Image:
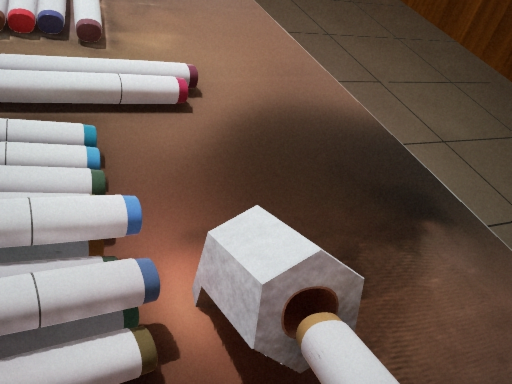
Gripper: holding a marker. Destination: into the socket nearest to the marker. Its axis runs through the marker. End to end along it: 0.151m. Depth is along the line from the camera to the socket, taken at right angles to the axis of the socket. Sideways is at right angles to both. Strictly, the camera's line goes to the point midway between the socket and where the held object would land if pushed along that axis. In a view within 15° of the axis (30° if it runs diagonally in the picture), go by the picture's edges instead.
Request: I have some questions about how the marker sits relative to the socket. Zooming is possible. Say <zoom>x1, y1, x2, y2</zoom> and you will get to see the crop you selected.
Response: <zoom>230, 230, 380, 380</zoom>
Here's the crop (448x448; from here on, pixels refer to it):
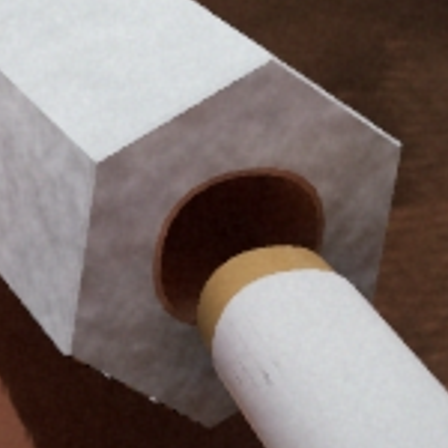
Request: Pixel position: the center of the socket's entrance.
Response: (240, 248)
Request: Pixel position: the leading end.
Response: (261, 297)
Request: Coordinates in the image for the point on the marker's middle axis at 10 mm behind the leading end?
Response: (306, 357)
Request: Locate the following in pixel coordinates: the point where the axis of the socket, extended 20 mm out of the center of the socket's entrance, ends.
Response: (351, 349)
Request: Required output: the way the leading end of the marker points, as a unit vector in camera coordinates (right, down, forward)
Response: [-0.33, -0.35, 0.88]
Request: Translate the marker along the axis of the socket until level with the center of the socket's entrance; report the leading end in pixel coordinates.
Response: (251, 288)
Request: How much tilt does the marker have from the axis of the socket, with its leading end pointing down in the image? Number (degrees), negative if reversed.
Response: -7
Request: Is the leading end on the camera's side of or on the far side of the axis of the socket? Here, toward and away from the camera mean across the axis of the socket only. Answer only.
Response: Far side
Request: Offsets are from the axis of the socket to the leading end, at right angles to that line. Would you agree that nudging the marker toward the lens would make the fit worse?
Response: No
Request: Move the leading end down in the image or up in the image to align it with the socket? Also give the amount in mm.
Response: 2.2 mm up
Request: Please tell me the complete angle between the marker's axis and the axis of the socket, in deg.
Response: 7
